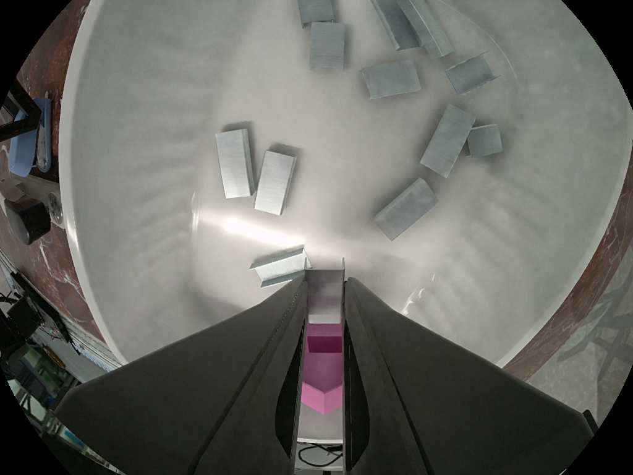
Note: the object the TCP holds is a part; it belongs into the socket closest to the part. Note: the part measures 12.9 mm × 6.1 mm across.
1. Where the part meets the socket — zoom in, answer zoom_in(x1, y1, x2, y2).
zoom_in(240, 220, 400, 380)
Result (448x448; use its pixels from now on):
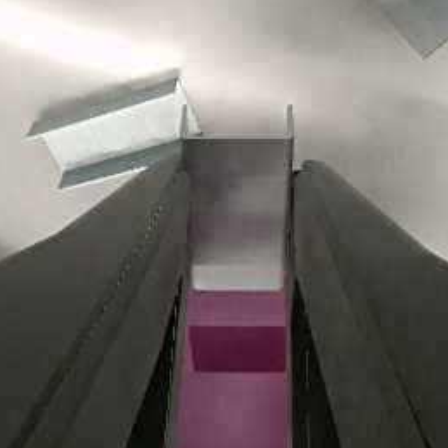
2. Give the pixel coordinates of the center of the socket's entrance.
(238, 348)
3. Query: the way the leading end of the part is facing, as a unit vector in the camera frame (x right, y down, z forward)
[0.03, 0.83, 0.55]
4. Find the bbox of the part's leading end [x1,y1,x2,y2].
[192, 256, 283, 290]
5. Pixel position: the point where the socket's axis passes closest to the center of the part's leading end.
(238, 284)
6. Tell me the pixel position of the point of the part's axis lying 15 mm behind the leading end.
(237, 203)
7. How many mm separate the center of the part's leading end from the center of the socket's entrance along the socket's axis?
15.4 mm
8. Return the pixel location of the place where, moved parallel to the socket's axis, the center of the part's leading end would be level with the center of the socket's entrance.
(238, 338)
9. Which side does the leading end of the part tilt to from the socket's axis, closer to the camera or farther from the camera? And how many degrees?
7° farther
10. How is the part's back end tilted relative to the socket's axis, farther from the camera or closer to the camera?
Closer
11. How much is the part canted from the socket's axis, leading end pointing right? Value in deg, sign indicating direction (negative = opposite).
0
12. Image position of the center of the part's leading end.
(238, 273)
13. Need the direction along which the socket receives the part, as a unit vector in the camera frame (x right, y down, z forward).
[0.03, 0.89, 0.45]
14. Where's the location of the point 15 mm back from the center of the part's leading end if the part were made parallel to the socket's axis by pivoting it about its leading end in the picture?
(237, 194)
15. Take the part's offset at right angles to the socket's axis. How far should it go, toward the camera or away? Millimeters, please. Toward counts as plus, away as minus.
+2.2 mm
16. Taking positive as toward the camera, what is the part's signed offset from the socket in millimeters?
-2.2 mm
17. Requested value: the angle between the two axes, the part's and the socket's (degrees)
7
